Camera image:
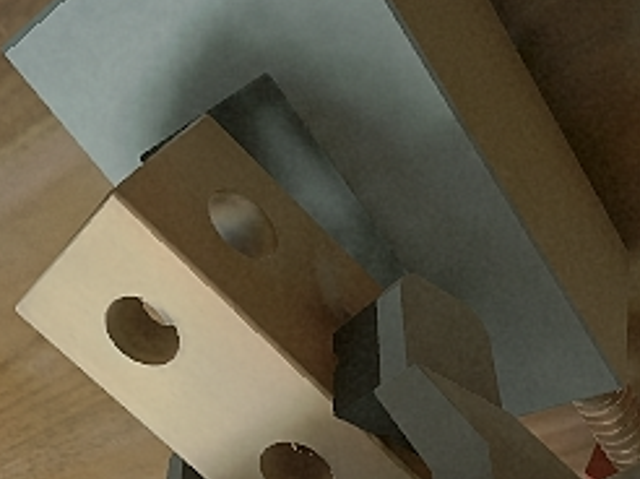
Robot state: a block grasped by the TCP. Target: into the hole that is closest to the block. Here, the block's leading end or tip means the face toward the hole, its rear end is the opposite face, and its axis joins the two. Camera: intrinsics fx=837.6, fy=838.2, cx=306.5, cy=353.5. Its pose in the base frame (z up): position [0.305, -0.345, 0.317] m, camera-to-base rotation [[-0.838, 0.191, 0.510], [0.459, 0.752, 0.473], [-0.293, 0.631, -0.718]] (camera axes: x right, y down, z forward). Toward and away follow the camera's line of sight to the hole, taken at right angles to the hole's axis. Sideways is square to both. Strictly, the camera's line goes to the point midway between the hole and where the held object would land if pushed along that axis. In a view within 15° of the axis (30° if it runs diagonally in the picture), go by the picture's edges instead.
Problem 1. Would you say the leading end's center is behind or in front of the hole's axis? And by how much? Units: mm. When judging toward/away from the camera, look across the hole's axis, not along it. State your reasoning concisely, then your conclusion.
Leading end at [289, 297], hole at [307, 262]
Gap along the axis ≈ 8.2 mm
Pushed straight in, it lands at [303, 270]
Its miss has a component of 10.0 px away from the viewer
Scale that way ≈ 4.43 px/mm
Offset = 10.0 / 4.43 = 2.3 mm
Final answer: 2.3 mm behind

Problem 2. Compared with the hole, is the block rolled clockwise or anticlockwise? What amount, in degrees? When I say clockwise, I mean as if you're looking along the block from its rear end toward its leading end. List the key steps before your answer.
Across its leading end, its midline runs from [156, 169] to [411, 415]
Matched to the hole, that would run from [182, 146] to [381, 429]
So it's rolled about 13° anticlockwise
Final answer: 13° anticlockwise

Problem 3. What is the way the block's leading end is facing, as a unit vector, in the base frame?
[0.03, 0.09, -1.00]

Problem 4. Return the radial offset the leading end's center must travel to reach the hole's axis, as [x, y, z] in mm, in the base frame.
[-1.7, -1.4, 0.0]

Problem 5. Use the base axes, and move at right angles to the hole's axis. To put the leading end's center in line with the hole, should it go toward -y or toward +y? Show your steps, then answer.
Move to the right ≈ 0.0 mm, along [-0.63, 0.78, 0.00]
Move away from the viewer ≈ -2.2 mm, along [0.78, 0.63, 0.00]
y: 0.0 × 0.78 + -2.2 × 0.63 = -1.4 mm
Final answer: -y

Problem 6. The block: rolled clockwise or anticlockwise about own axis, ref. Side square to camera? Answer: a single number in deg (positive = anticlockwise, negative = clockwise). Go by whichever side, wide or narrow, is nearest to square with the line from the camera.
-14

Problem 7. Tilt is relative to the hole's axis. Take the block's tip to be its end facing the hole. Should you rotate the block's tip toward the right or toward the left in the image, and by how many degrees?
Toward the left, 3°

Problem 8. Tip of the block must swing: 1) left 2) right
1

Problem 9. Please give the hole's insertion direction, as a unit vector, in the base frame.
[0.00, 0.00, -1.00]

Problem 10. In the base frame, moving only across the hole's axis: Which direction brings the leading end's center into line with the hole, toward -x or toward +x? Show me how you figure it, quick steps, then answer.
Move to the right ≈ 0.0 mm, along [-0.63, 0.78, 0.00]
Move away from the viewer ≈ -2.2 mm, along [0.78, 0.63, 0.00]
x: 0.0 × -0.63 + -2.2 × 0.78 = -1.7 mm
Final answer: -x

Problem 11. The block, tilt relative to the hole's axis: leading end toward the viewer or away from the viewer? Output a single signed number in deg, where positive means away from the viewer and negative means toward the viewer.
4

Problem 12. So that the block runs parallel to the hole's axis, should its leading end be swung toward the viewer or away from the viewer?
toward

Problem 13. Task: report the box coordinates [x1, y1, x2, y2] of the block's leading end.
[111, 109, 473, 450]

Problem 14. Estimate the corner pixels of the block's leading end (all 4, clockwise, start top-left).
[207, 109], [473, 377], [355, 450], [111, 221]

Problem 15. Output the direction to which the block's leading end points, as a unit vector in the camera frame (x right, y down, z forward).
[0.31, -0.56, 0.77]

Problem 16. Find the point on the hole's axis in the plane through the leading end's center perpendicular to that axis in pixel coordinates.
[293, 288]

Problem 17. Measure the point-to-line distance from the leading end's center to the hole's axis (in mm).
2.2
